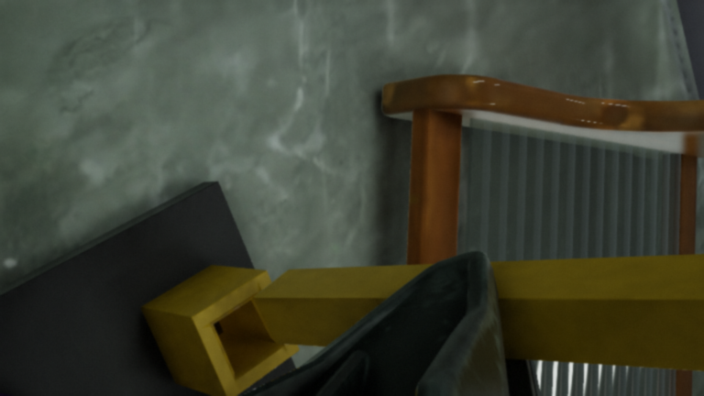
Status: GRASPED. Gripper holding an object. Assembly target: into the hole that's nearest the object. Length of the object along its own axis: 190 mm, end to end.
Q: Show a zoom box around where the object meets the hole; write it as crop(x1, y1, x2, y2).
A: crop(140, 140, 380, 380)
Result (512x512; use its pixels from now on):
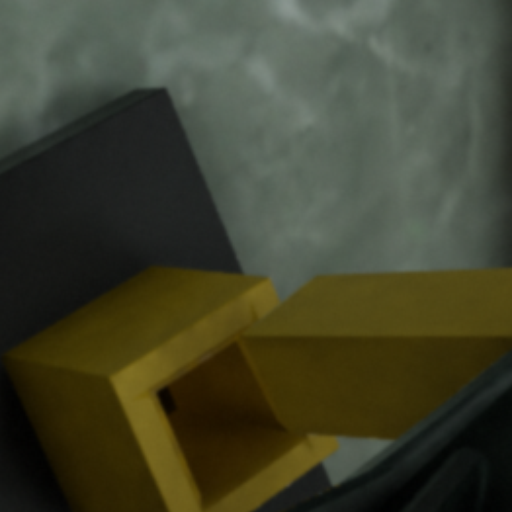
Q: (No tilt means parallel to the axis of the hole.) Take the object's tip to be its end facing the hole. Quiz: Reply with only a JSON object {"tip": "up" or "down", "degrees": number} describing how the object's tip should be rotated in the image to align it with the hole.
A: {"tip": "up", "degrees": 5}
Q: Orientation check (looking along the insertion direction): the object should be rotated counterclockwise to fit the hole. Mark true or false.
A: False
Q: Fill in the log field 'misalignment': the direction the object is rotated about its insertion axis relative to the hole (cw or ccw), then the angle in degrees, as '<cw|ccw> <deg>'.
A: ccw 4
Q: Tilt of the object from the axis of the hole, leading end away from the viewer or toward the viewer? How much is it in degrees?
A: Toward, 3 degrees
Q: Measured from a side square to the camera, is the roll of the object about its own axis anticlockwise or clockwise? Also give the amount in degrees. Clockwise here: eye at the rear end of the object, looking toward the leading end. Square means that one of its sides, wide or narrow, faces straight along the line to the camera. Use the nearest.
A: Anticlockwise, 34 degrees
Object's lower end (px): (289, 353)
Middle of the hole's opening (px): (230, 414)
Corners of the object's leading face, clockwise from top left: (230, 338), (302, 279), (346, 367), (277, 428)
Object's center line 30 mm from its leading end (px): (458, 355)
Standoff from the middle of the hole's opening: 12 mm
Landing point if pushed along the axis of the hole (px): (236, 345)
